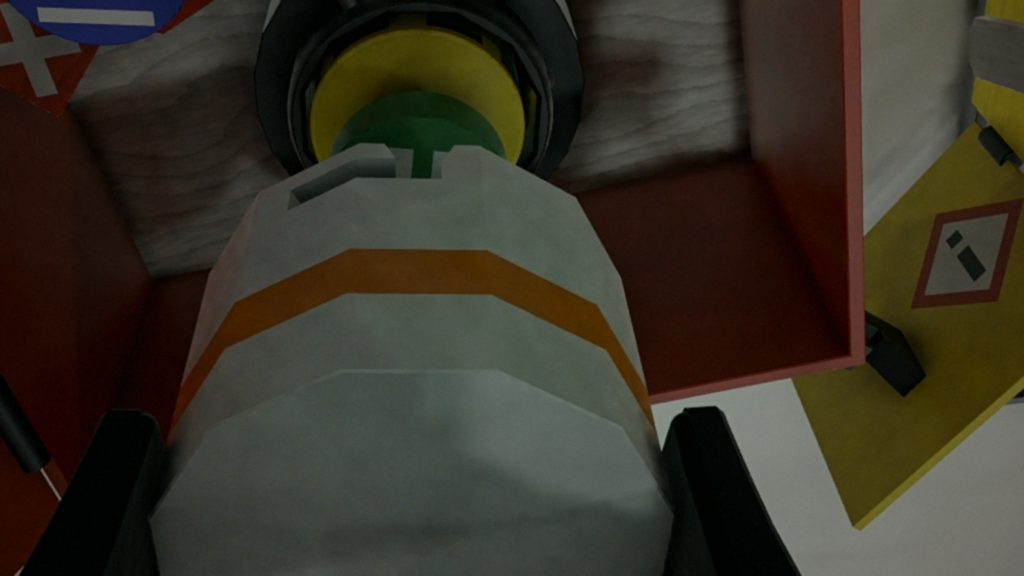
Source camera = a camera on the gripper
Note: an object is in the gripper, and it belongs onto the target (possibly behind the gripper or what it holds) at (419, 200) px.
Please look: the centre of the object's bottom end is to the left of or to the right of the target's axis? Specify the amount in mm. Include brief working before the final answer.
Leading end at (417, 317), target at (419, 200)
Gap along the axis ≈ 32.5 mm
Pushed straight on, it lands at (416, 207)
Its miss has a component of 2.3 px to the left
Scale that way ≈ 5.63 px/mm
Offset = 2.3 / 5.63 = 0.4 mm
Answer: 0.4 mm left
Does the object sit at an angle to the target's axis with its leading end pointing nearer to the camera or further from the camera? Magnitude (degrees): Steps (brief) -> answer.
If it were straight, the object would be seen about 37° from end-on
It's seen about 38° from end-on
Its rear end leans 38 - 37 = 1° further from the camera, so its leading end points nearer to the camera
Answer: 1° nearer
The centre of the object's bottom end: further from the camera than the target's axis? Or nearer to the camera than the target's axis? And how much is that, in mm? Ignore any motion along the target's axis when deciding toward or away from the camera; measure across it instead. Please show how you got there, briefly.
Leading end at (417, 317), target at (419, 200)
Gap along the axis ≈ 32.5 mm
Pushed straight on, it lands at (416, 207)
Its miss has a component of 7.4 px further from the camera
Scale that way ≈ 4.79 px/mm
Offset = 7.4 / 4.79 = 1.5 mm
Answer: 1.5 mm further
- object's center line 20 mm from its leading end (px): (417, 405)
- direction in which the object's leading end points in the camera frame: [-0.06, -0.60, 0.80]
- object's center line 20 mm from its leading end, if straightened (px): (418, 403)
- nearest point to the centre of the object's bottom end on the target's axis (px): (420, 309)
